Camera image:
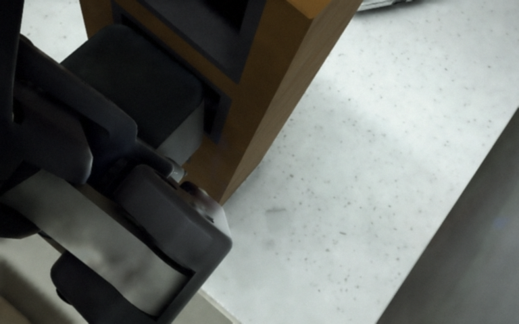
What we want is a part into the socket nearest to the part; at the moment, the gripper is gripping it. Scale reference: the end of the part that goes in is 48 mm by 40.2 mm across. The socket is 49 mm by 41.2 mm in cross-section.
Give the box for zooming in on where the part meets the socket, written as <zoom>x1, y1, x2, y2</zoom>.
<zoom>50, 0, 300, 250</zoom>
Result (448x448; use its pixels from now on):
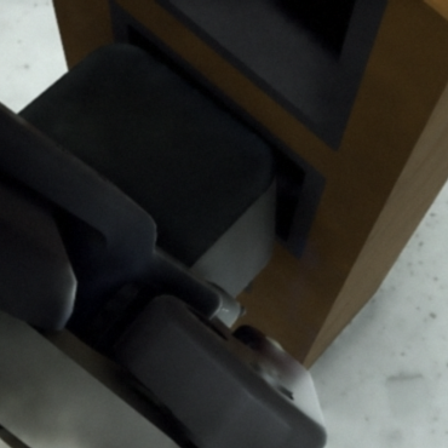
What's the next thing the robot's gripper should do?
Roll the part 5 degrees clockwise, as seen from its rear end. Then guide it straight in.
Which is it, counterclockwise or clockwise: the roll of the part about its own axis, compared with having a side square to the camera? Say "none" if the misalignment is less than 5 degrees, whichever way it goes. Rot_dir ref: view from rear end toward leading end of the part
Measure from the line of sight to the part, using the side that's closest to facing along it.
counterclockwise
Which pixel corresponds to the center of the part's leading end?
(211, 142)
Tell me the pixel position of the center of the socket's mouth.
(213, 141)
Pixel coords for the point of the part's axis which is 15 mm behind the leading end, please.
(164, 186)
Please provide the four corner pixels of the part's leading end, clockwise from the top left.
(134, 37), (281, 150), (276, 233), (153, 136)
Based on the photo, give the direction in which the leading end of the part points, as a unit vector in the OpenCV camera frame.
[0.62, -0.70, 0.36]
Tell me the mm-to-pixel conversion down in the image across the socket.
4.5
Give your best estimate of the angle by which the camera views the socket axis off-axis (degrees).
69 degrees
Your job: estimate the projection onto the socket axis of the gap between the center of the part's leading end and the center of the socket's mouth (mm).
0.8 mm
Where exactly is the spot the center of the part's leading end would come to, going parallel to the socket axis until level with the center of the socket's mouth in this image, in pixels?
(213, 140)
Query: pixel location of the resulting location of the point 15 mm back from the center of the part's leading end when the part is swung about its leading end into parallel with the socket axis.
(164, 187)
